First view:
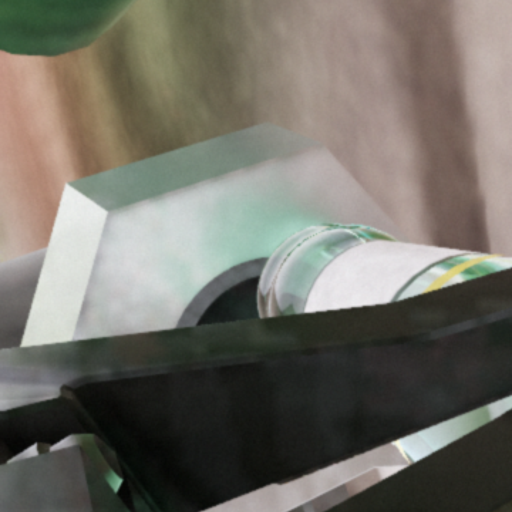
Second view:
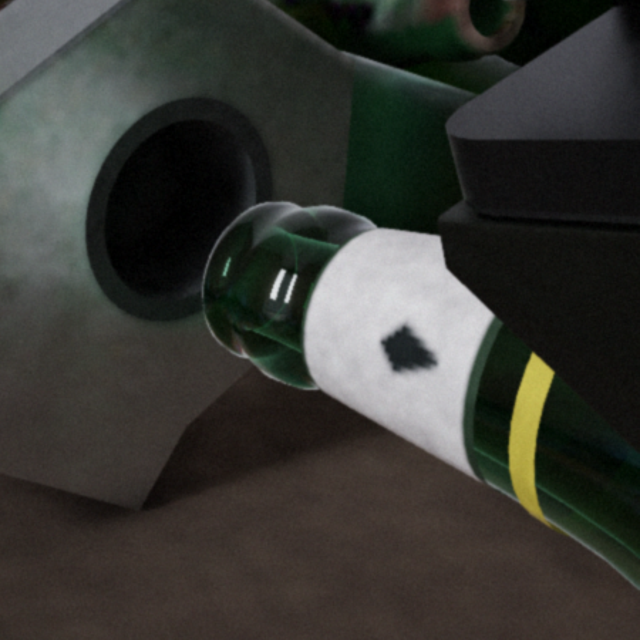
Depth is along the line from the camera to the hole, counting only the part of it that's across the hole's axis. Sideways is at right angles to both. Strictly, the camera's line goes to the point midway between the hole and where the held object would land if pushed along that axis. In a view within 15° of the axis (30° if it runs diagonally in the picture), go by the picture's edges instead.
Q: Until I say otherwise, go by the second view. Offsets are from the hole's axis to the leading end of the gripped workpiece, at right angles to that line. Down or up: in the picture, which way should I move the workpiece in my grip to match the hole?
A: up
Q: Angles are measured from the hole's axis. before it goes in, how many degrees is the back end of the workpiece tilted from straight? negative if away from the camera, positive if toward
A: -4°
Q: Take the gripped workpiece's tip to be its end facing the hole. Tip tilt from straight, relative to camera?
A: 4° toward the camera.
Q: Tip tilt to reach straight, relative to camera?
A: 4° away from the camera.
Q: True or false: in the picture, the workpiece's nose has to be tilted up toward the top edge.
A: True
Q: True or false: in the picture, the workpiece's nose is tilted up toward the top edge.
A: False
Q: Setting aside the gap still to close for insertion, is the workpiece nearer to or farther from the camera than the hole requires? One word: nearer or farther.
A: farther
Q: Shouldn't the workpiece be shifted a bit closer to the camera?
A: Yes
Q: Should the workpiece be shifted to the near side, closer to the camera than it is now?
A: Yes
